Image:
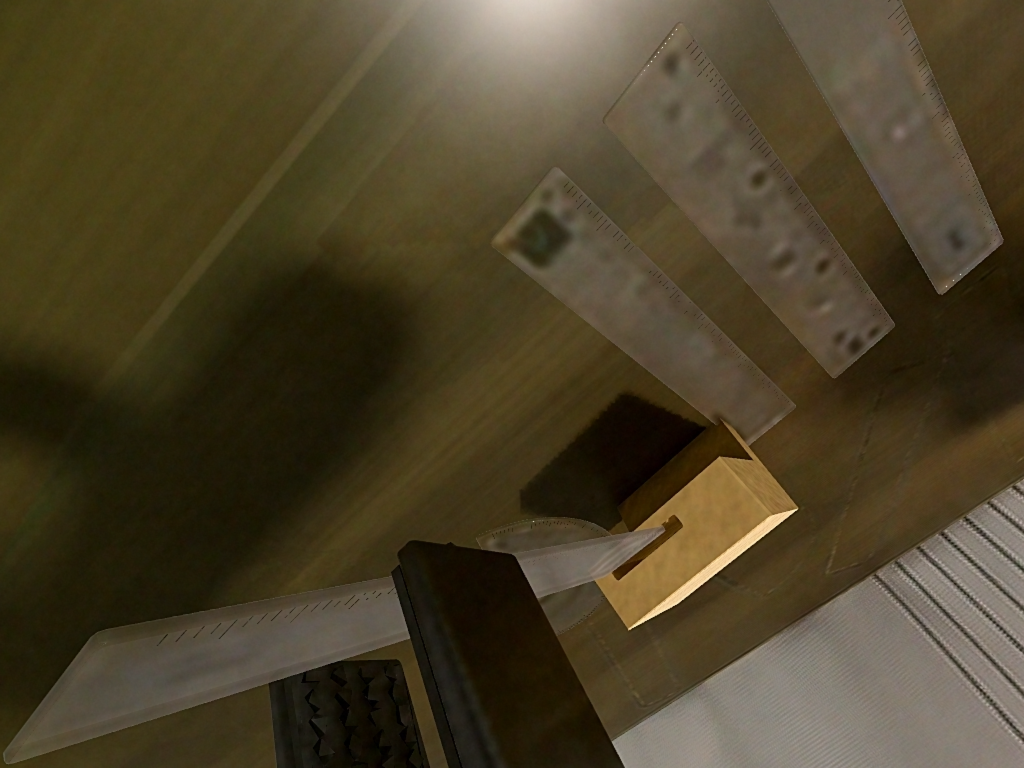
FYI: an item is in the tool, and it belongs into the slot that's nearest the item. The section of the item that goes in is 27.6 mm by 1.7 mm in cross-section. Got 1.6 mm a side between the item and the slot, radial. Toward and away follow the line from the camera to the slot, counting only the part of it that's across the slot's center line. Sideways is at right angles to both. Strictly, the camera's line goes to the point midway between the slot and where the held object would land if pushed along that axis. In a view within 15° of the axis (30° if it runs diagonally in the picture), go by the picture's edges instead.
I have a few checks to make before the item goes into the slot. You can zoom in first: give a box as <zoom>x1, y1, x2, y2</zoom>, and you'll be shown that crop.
<zoom>490, 400, 730, 640</zoom>
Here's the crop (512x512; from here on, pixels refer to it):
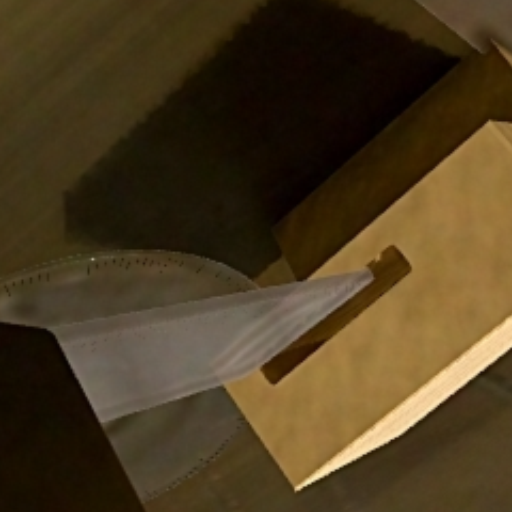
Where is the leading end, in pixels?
(307,323)
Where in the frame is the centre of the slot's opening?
(331,316)
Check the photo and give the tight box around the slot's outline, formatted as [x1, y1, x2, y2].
[253, 242, 414, 387]
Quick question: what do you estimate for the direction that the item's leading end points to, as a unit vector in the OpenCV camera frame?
[0.57, 0.13, 0.81]
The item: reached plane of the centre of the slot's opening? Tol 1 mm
no
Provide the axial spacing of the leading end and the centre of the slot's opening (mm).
5 mm
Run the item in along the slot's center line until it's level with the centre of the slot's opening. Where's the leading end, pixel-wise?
(321,320)
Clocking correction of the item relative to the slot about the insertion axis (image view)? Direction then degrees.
CCW 3 deg
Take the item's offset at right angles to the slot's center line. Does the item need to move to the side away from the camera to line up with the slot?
No
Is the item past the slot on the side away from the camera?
Yes
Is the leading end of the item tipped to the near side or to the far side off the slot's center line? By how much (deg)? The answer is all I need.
near side, 1°
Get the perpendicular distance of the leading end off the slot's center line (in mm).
2 mm
